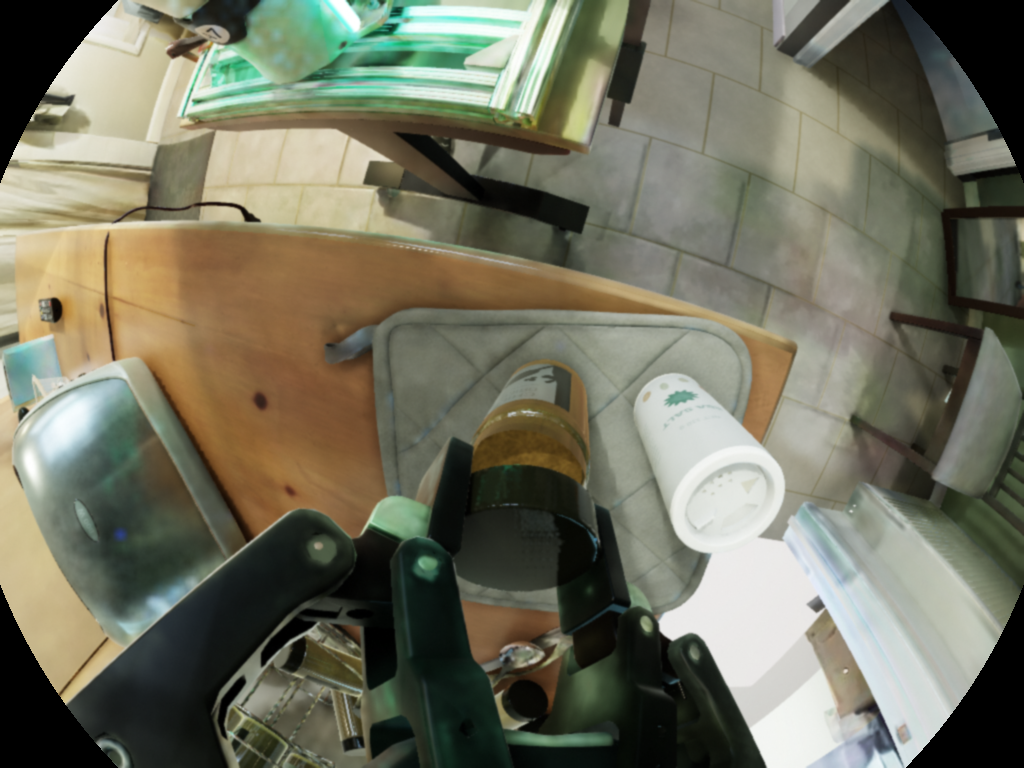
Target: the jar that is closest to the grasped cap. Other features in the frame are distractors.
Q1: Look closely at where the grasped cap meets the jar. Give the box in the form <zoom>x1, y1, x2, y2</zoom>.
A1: <zoom>370, 400, 640, 670</zoom>
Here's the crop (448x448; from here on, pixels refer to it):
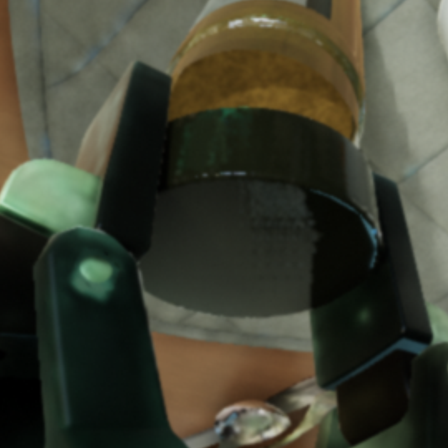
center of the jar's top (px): [258, 123]
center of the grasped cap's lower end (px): [246, 195]
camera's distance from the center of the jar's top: 12.7 cm
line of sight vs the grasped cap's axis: 52°
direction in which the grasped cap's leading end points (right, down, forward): [0.04, -0.53, 0.85]
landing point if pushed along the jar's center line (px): [261, 135]
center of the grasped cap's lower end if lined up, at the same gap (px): [242, 182]
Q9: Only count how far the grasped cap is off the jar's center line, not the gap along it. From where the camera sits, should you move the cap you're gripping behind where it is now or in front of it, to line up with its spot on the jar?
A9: In front
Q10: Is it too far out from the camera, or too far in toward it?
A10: Too far out from the camera, 2.6 mm.
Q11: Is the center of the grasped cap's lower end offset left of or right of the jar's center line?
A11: right
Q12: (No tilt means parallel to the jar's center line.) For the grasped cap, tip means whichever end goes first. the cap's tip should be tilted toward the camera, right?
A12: no
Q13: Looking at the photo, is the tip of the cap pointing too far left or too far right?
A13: It's pointing too far left.
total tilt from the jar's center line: 17°
